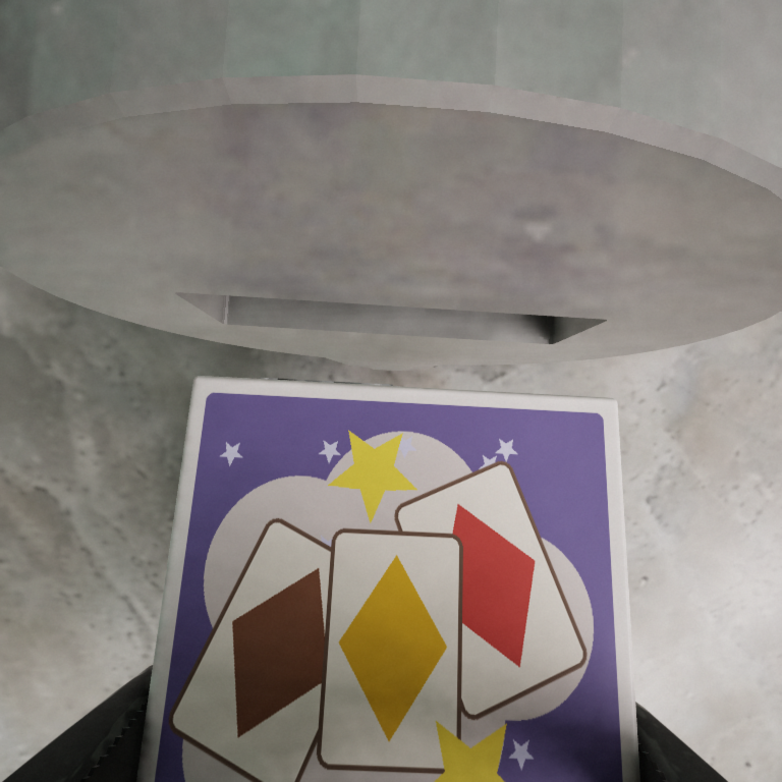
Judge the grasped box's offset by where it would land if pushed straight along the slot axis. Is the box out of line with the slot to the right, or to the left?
right

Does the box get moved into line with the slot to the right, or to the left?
left

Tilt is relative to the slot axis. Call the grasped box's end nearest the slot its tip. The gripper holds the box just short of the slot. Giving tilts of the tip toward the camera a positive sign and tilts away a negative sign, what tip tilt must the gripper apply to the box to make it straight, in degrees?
+8.1°

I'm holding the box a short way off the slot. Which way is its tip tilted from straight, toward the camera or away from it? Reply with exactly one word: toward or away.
away
